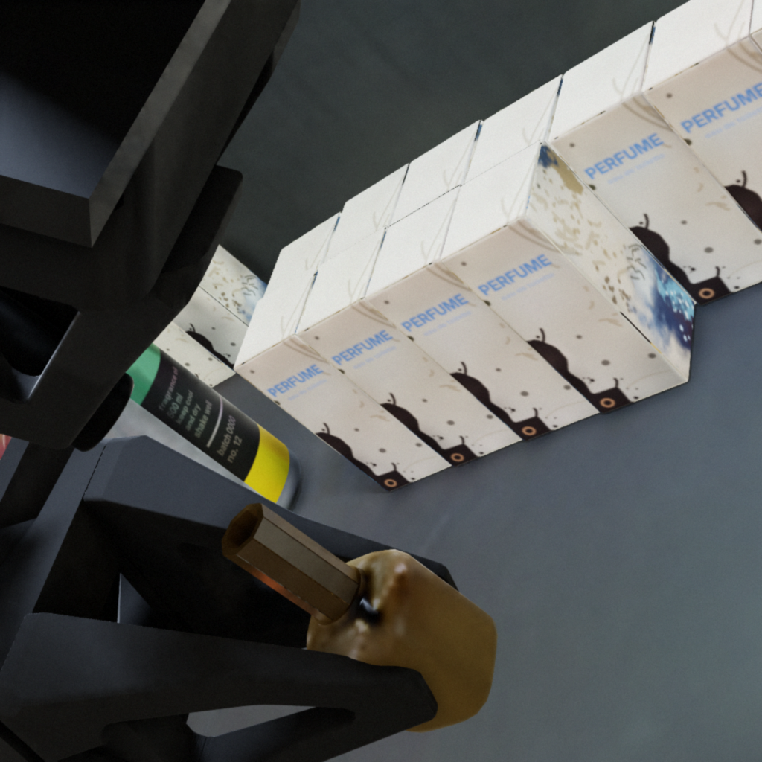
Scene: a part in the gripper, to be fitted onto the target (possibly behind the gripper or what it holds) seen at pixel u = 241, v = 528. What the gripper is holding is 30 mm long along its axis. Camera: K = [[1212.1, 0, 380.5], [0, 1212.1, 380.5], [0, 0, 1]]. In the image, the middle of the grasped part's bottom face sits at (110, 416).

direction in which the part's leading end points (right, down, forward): [0.75, 0.55, 0.37]
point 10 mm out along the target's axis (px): (201, 500)
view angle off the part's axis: 78 deg
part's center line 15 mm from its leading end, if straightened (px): (41, 366)
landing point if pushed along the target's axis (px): (248, 515)
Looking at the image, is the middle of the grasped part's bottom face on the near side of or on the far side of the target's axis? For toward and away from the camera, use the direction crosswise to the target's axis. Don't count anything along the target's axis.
far side
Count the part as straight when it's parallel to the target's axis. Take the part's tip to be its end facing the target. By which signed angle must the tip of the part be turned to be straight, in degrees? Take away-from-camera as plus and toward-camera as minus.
+6°
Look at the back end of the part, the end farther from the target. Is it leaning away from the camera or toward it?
Away
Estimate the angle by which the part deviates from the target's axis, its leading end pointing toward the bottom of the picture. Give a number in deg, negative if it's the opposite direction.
-3
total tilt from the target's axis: 7 deg
